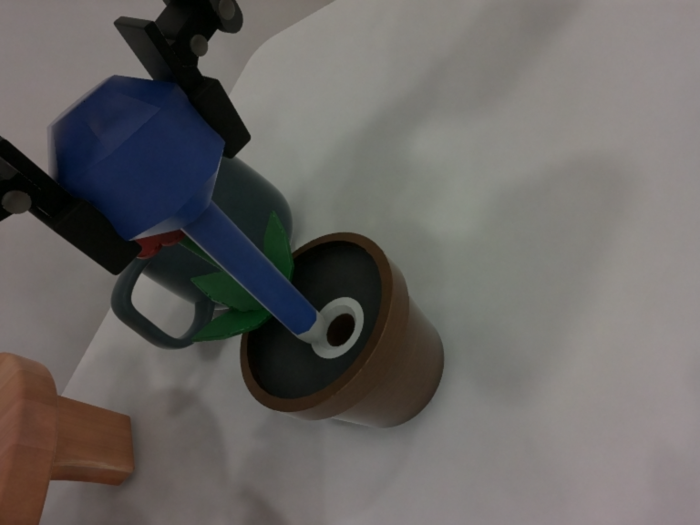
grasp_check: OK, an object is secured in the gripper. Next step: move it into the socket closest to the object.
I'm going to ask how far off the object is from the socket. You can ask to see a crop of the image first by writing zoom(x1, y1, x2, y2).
zoom(210, 230, 390, 410)
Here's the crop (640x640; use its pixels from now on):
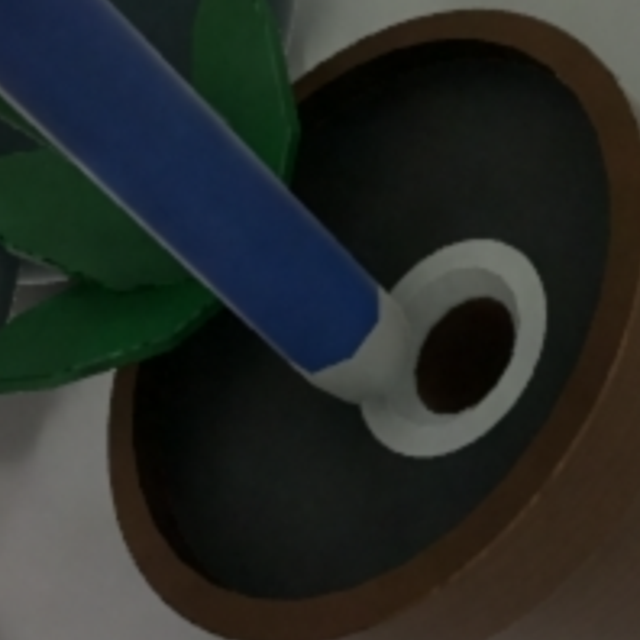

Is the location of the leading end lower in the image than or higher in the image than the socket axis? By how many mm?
5.2 mm lower

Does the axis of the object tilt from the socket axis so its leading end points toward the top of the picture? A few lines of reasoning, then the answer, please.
Leading end at (373, 362)
30 mm back along its center line: (179, 170)
If it were straight, that would be at (142, 219)
The difference has a component of 60.7 px toward the top of the picture
At about 12.45 px/mm, that's 60.7 / 12.45 = 4.9 mm
Its back end leans asin(4.9 / 30) = 9° that way, so its leading end points toward the bottom of the picture
Answer: no

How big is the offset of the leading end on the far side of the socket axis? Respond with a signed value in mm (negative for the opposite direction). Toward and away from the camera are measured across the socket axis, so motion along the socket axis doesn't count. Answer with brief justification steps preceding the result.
Leading end at (373, 362), socket at (448, 344)
Gap along the axis ≈ 3.7 mm
Pushed straight in, it lands at (397, 377)
Its miss has a component of 25.7 px to the far side
Scale that way ≈ 7.37 px/mm
Offset = 25.7 / 7.37 = 3.5 mm
Answer: 3.5
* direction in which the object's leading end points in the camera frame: [0.48, 0.62, 0.62]
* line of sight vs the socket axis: 45°
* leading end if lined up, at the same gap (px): (425, 328)
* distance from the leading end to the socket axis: 6.3 mm
